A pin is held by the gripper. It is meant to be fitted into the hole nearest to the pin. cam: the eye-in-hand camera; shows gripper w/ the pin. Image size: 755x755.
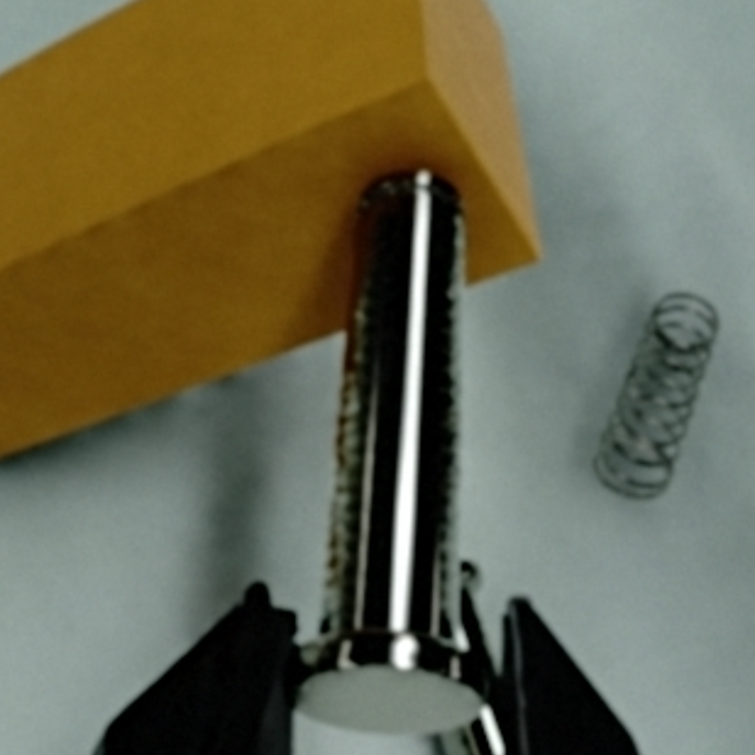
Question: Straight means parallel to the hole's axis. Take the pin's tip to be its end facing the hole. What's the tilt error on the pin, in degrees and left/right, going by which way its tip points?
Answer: 5° right
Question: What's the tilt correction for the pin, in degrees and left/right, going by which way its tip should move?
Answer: 5° left
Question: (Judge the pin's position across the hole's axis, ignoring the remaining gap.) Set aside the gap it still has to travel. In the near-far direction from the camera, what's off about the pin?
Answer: It's too near the camera.
